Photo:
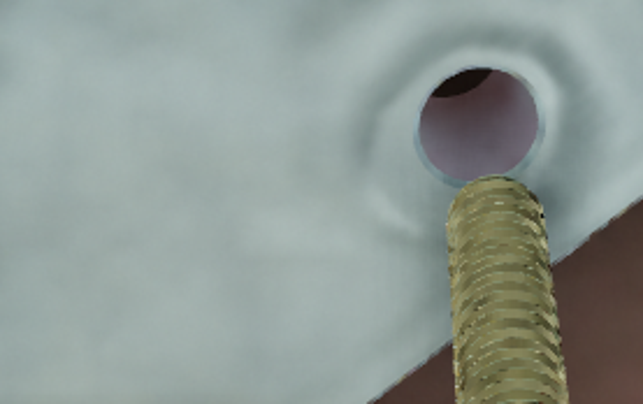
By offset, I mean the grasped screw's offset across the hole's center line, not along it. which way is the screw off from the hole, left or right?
left
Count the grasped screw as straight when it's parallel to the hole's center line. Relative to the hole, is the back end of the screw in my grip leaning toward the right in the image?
No
